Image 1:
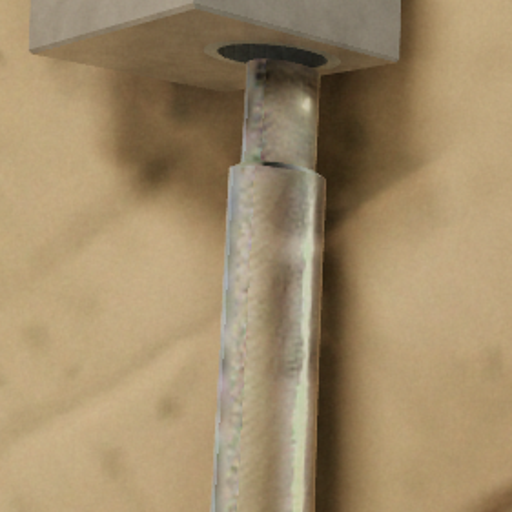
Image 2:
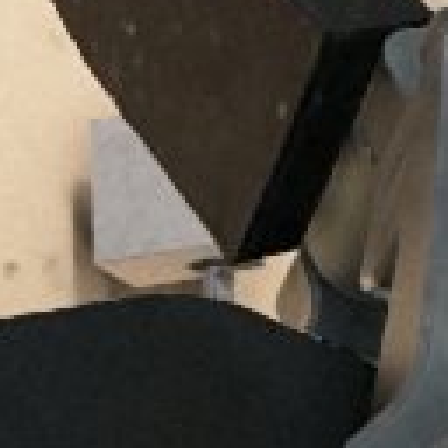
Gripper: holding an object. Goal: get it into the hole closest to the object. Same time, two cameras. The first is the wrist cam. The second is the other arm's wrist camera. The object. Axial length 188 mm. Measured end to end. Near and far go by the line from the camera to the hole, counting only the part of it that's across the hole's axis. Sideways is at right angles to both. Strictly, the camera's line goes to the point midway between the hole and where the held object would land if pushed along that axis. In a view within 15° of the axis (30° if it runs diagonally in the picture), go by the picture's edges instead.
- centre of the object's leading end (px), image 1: (283, 67)
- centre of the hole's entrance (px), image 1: (273, 56)
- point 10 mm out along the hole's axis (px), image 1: (271, 122)
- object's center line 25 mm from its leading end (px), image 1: (276, 232)
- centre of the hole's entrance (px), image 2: (214, 264)
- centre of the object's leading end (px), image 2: (219, 270)
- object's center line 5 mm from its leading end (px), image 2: (220, 287)
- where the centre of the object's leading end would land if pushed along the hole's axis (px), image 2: (219, 264)
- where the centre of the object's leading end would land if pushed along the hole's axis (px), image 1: (284, 56)

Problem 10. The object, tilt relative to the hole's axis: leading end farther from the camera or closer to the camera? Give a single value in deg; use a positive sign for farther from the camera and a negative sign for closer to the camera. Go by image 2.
1

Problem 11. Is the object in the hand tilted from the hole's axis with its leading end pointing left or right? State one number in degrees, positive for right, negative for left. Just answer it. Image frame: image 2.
0

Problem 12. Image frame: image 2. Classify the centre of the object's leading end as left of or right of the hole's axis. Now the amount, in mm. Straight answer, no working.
1.4 mm right

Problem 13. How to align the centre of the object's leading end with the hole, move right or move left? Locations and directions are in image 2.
left

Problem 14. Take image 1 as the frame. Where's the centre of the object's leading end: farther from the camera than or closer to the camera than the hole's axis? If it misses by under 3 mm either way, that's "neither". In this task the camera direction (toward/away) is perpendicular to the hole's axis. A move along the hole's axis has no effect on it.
neither
